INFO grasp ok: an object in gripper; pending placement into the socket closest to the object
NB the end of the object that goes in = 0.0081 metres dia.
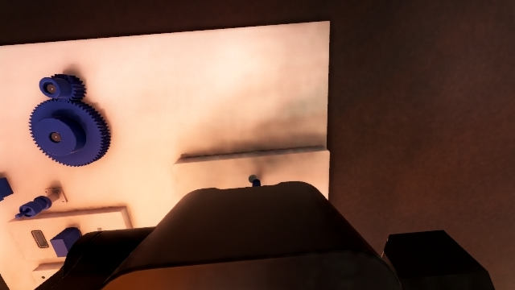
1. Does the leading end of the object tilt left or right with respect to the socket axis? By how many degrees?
Hard to tell from this view: somewhere between 24° left and 8° right. I'd look again from closer, or from another side.
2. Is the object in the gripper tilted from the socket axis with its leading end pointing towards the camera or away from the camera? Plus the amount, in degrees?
Hard to tell from this view: probably between 14° towards and 22° away. A closer look or another angle would help.
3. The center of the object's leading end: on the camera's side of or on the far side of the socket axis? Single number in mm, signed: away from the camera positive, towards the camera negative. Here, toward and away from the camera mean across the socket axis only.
3.9
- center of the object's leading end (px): (256, 182)
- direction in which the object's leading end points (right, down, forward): [-0.02, -0.28, 0.96]
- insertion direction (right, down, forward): [-0.04, -0.27, 0.96]
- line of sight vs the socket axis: 26°
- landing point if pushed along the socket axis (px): (256, 182)
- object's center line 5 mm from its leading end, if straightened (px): (256, 185)
